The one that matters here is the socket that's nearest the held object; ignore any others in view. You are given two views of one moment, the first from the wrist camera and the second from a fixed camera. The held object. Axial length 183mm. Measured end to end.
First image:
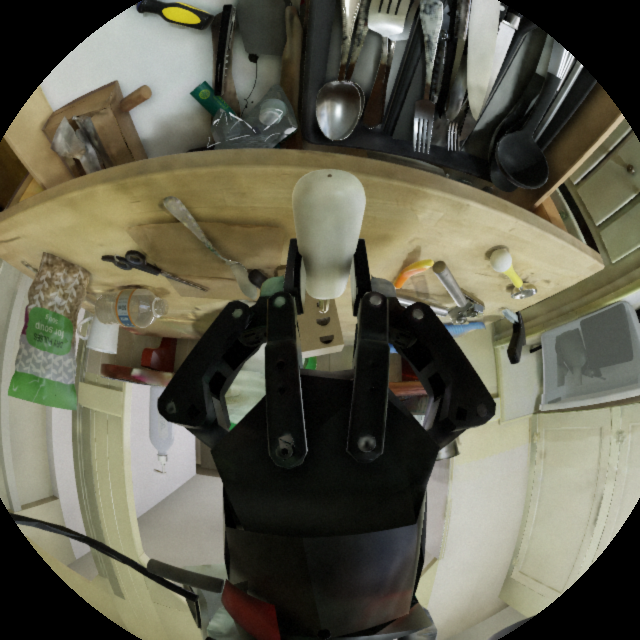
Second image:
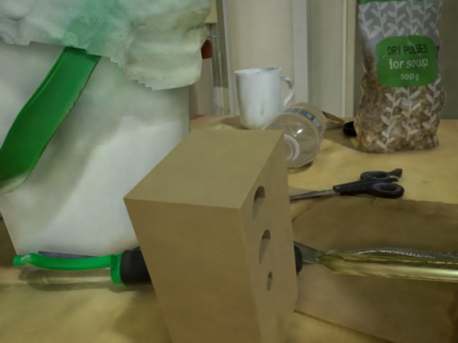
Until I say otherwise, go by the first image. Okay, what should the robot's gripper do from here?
Tilt the held object's rear end 3 deg away from the camera, pivoting on its leading end. Move the held object 3.5 mm toward the camera. Then push it straight in.

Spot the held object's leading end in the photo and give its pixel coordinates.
(324, 313)

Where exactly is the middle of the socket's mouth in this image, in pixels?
(323, 321)

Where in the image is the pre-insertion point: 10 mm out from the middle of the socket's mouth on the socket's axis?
(323, 319)

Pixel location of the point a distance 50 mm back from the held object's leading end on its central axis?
(325, 296)

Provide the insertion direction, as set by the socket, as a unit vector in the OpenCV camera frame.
[0.01, 0.29, 0.96]

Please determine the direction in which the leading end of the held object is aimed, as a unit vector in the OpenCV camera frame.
[0.00, 0.24, 0.97]

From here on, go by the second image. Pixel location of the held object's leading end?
(316, 258)

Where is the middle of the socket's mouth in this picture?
(264, 243)

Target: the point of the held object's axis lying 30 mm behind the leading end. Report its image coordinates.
(407, 267)

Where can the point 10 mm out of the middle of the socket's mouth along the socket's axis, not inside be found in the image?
(290, 246)

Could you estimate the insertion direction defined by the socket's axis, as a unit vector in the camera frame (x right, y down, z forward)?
[-0.93, -0.05, 0.38]

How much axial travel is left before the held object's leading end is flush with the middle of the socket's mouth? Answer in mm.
19.8 mm

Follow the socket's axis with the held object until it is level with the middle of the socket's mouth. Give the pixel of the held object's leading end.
(264, 251)

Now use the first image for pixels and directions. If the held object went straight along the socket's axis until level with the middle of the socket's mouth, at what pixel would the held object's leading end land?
(324, 318)
